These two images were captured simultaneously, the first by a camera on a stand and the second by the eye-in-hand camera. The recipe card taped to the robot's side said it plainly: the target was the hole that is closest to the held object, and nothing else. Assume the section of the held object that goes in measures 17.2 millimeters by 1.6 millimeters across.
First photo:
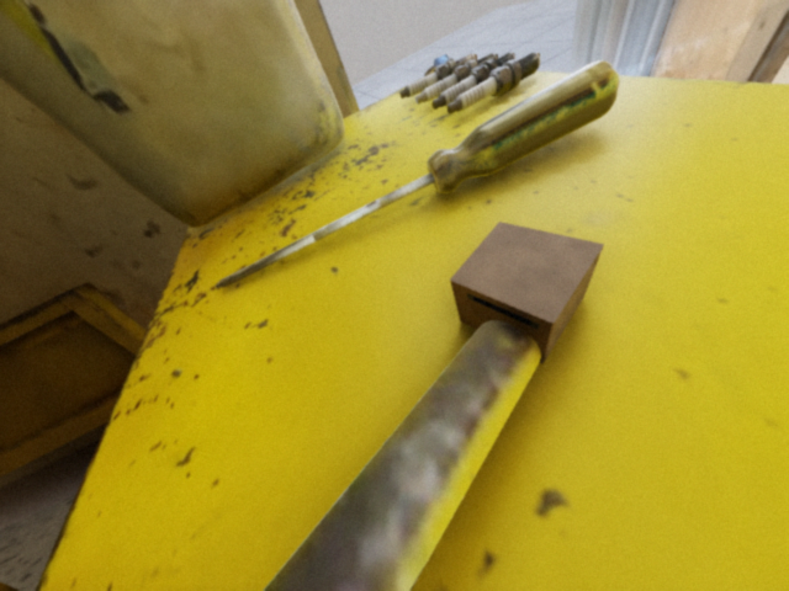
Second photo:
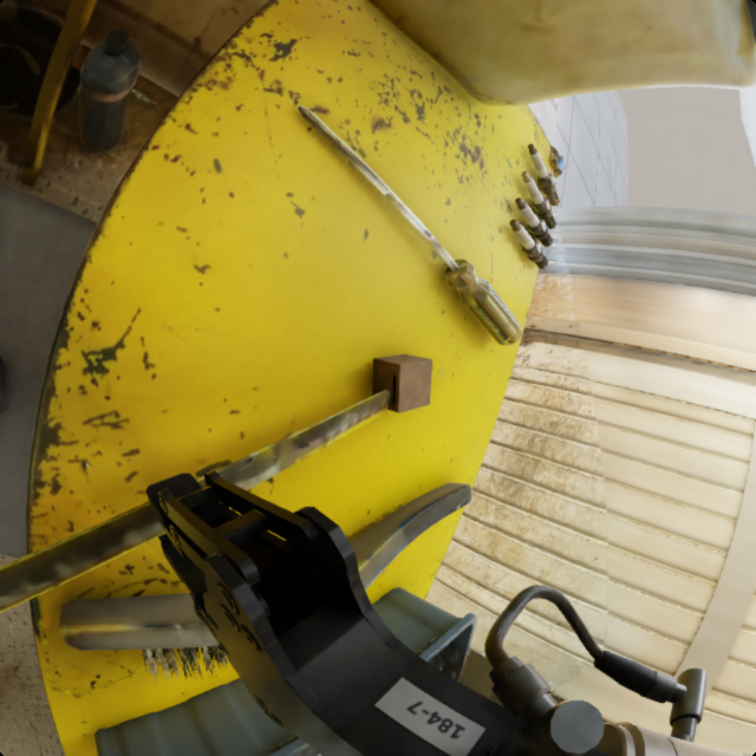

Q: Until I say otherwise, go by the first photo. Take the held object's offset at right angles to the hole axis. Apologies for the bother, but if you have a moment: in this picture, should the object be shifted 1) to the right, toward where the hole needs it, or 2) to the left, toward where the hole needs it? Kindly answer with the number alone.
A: 2

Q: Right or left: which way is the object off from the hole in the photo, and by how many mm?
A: Right, 7.1 mm

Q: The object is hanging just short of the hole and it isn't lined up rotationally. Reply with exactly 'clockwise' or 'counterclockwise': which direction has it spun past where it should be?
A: clockwise

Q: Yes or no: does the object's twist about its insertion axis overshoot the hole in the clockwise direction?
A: Yes

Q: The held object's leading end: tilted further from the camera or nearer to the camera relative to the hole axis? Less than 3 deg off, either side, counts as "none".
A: Further

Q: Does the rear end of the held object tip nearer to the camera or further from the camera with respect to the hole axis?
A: Nearer

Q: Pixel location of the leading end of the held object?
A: [517, 330]

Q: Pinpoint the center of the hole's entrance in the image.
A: [499, 309]

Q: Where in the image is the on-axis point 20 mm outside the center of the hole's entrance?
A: [461, 361]

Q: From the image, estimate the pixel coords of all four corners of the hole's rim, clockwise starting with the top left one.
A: [472, 295], [530, 321], [530, 325], [473, 300]

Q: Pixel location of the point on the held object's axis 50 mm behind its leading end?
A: [403, 490]

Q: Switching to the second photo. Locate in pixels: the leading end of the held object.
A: [388, 399]

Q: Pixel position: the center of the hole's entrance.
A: [394, 390]

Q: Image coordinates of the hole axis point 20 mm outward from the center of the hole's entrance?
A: [370, 395]

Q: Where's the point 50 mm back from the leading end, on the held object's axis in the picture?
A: [339, 425]

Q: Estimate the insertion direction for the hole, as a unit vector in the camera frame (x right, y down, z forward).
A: [0.75, -0.14, 0.65]

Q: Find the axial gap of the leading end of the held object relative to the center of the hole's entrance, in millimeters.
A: 2.2 mm

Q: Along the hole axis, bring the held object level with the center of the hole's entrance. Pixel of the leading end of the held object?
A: [390, 399]

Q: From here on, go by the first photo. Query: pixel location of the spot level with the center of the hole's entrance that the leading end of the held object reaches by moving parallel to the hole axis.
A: [521, 324]

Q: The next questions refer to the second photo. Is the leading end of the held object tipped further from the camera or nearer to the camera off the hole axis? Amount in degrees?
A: Further, 13 deg

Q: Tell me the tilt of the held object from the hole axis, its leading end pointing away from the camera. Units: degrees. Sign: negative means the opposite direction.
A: 13
